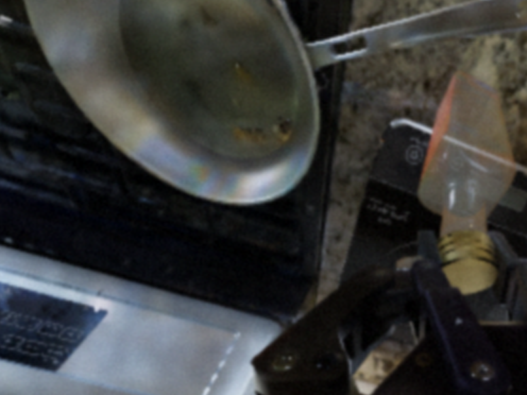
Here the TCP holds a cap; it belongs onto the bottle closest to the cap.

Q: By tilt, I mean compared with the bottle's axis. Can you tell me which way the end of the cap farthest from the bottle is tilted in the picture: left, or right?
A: Right

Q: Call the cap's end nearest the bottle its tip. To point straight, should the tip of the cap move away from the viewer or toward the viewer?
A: away
